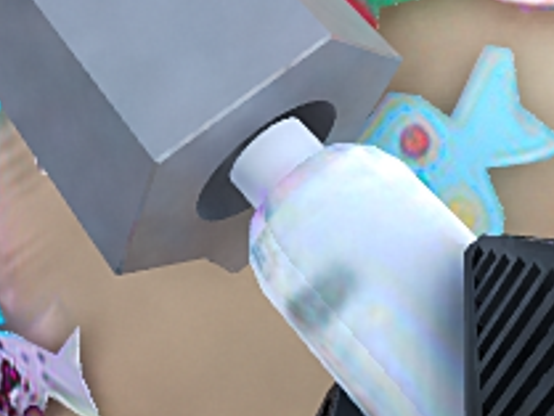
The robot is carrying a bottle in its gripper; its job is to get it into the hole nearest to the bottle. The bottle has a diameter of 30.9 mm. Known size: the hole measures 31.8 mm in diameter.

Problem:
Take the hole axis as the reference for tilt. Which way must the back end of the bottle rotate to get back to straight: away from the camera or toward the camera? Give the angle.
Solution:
Toward the camera, 1.7°
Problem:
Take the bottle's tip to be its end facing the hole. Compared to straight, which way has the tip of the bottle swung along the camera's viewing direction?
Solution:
Toward the camera
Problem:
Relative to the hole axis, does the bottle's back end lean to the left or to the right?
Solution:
right
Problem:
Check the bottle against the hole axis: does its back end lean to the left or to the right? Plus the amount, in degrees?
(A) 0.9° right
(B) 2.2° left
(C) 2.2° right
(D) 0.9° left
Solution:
C
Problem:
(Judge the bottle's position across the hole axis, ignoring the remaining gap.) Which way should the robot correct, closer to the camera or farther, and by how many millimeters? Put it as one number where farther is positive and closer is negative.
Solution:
+10.0 mm
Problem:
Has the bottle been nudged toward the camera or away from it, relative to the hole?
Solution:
Toward it
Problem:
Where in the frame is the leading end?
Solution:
(265, 150)
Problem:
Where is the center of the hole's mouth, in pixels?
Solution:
(269, 162)
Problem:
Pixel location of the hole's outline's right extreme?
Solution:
(335, 107)
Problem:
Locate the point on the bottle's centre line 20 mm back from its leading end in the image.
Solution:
(342, 235)
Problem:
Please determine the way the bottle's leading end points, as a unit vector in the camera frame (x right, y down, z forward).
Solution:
[-0.66, -0.67, 0.33]
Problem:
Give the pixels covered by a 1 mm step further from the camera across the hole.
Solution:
1.8
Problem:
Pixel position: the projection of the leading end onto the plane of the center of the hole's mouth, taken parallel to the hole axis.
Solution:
(260, 144)
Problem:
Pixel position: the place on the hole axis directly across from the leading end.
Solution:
(274, 168)
